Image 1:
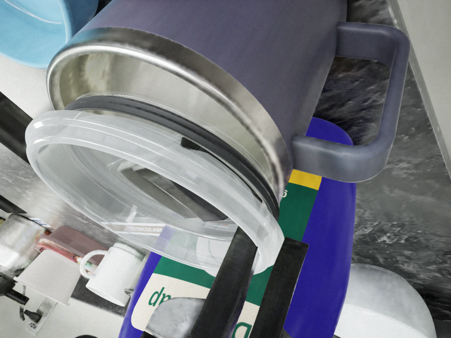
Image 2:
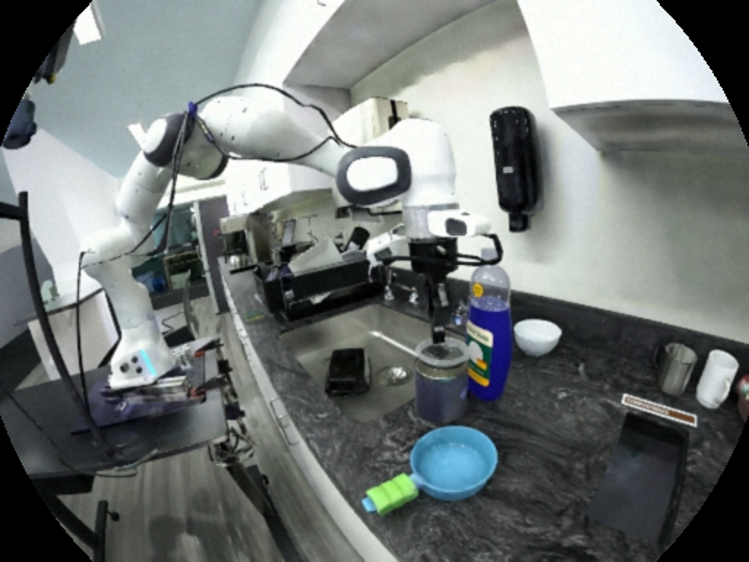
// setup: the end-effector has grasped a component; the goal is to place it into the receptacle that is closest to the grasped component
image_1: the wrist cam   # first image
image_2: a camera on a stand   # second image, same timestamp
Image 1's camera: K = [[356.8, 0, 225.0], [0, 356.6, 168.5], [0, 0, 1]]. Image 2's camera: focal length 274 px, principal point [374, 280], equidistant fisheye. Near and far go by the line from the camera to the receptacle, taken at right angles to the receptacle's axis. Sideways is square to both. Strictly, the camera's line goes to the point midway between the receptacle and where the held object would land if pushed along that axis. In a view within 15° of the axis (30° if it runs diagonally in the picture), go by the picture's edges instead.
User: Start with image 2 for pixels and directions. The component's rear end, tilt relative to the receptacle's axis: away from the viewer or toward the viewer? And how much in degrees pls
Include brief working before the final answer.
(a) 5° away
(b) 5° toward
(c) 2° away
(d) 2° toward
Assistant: If it were straight, the component would be seen about 58° from end-on
It's seen about 60° from end-on
Its rear end leans 60 - 58 = 2° away from the viewer, so its leading end points toward the viewer
So: c

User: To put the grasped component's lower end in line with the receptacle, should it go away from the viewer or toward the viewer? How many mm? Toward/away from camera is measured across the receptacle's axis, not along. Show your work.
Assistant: Image 2: leading end at [442, 358], receptacle at [441, 362]
Image 1: leading end at [172, 172], receptacle at [160, 155]
Let g be the gap along the axis, d the offset away from image 2's camera, and s the offset to the right in image 2
s ≈ 1.5 mm
In image 2 it looks 6.4 mm out along the axis: 0.84 g + 0.54 d = 6.4
In image 1 it looks 6.8 mm across the axis (right is positive): 0.96 d + 0.28 s = 6.8
Solving: g = 3.3 mm, d = 6.6 mm
So: 6.6 mm toward

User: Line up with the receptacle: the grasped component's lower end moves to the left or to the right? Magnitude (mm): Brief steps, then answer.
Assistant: Leading end at [442, 358], receptacle at [441, 362]
Gap along the axis ≈ 3.3 mm
Pushed straight in, it lands at [442, 360]
Its miss has a component of 0.9 px to the right
Scale that way ≈ 0.61 px/mm
Offset = 0.9 / 0.61 = 1.5 mm
So: 1.5 mm left

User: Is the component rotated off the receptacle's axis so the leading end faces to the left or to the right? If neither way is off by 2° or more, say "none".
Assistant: left
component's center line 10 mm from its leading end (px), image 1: [159, 196]
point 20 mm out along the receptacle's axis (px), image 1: [130, 201]
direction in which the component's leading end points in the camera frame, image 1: [0.36, -0.80, 0.47]
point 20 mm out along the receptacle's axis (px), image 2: [441, 351]
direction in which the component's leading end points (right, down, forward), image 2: [0.05, 0.97, 0.24]
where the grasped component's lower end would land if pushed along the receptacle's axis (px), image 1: [176, 165]

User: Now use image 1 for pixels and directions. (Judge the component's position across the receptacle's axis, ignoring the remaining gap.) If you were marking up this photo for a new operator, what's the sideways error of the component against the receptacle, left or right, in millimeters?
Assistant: Right, 6.8 mm

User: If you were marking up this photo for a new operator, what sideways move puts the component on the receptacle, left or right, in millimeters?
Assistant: Left, 6.8 mm

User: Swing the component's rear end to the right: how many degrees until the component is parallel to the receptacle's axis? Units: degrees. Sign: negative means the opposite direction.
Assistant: -3

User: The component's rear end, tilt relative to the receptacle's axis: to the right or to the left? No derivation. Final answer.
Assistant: right
